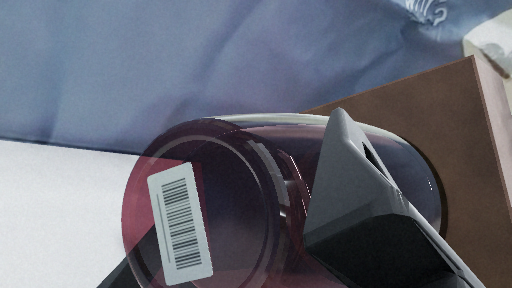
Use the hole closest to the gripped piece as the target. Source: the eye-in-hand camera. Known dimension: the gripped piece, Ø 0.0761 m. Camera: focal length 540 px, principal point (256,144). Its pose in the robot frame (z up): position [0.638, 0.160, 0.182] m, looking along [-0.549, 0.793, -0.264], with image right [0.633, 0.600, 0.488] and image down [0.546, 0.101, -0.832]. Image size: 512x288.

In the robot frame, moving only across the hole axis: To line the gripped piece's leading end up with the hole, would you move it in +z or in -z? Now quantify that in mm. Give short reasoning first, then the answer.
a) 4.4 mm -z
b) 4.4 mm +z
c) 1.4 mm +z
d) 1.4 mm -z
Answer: Move down in the image ≈ 1.4 mm, along [0.60, 0.00, -0.80]
Move away from the camera ≈ 0.4 mm, along [-0.80, 0.00, -0.60]
z: 1.4 × -0.8 + 0.4 × -0.6 = -1.4 mm
So: d
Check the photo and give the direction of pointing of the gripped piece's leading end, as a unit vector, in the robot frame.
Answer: [-0.12, 0.99, -0.05]
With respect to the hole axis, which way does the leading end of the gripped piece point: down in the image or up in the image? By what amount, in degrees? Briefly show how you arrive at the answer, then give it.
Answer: Leading end at (354,208)
50 mm back along its center line: (310,211)
If it were straight, that would be at (295,207)
The difference has a component of 3.8 px down in the image
At about 2.65 px/mm, that's 3.8 / 2.65 = 1.4 mm
Its back end leans asin(1.4 / 50) = 2° that way, so its leading end points up in the image
So: Up, 2 degrees
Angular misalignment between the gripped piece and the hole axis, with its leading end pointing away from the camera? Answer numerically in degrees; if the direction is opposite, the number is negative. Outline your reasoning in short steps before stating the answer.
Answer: If it were straight, the gripped piece would be seen about 27° from end-on
It's seen about 19° from end-on
Its back end leans 27 - 19 = 8° towards the camera, so its leading end points away from the camera
So: 8
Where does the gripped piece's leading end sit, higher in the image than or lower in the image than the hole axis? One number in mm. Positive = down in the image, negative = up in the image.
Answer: -1.4
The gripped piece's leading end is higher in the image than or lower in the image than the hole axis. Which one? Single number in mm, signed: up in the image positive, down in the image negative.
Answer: 1.4
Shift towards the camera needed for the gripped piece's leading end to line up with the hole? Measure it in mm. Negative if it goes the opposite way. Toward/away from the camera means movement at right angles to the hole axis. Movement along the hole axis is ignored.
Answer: -0.4
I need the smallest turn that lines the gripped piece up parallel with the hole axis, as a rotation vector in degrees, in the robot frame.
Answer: [3, 0, -7]
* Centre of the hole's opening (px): (364,211)
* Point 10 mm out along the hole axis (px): (354,211)
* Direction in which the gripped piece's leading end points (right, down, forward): [0.50, 0.08, 0.86]
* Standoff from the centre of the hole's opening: 10.6 mm
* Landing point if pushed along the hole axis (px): (365,208)
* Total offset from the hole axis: 1.4 mm
